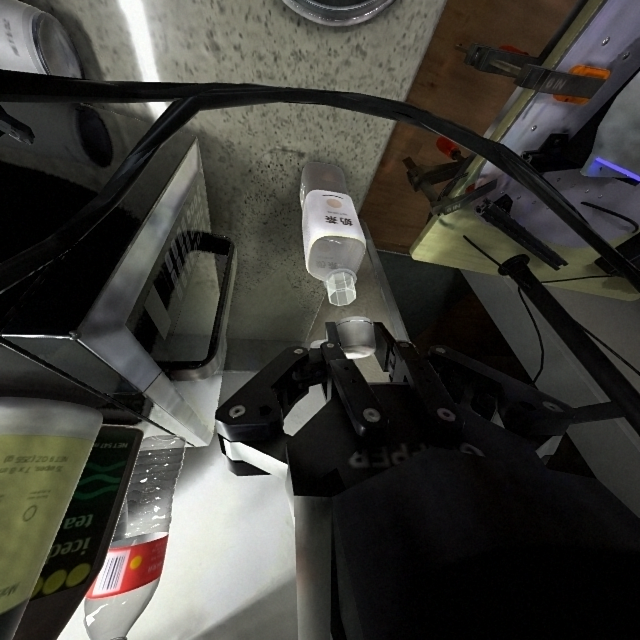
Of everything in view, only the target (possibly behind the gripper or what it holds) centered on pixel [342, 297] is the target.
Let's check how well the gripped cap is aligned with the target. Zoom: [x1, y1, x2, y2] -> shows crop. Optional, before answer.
[290, 240, 410, 360]
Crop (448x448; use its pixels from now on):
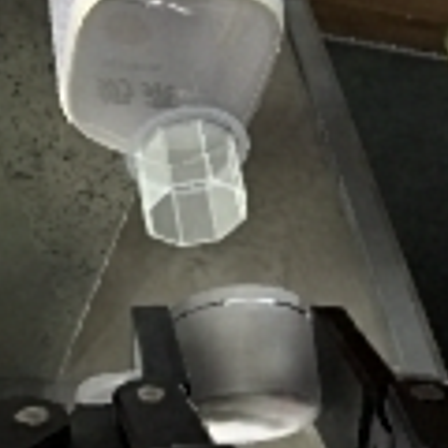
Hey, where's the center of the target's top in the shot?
(196, 214)
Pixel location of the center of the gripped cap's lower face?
(235, 318)
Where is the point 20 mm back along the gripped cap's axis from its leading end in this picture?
(243, 410)
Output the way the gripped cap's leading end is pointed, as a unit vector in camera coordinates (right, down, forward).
[-0.01, -0.90, 0.44]
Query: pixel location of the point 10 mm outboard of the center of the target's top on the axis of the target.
(202, 246)
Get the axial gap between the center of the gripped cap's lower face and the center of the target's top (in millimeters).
36.4 mm
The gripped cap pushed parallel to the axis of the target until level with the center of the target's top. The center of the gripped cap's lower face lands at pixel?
(208, 187)
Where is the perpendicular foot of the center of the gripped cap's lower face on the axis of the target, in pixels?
(221, 342)
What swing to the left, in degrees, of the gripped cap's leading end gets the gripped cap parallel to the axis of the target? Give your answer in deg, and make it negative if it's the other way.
6
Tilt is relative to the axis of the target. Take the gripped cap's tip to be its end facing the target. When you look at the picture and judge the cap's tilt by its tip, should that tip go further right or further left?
The tip should go further left.
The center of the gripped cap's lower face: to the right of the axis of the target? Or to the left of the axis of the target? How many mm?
right, 4.0 mm
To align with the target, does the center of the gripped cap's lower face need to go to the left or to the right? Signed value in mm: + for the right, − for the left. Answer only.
-4.0
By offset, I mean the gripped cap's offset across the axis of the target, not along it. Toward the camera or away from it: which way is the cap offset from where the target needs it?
Toward
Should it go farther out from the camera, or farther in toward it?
Farther out from the camera, 8.8 mm.
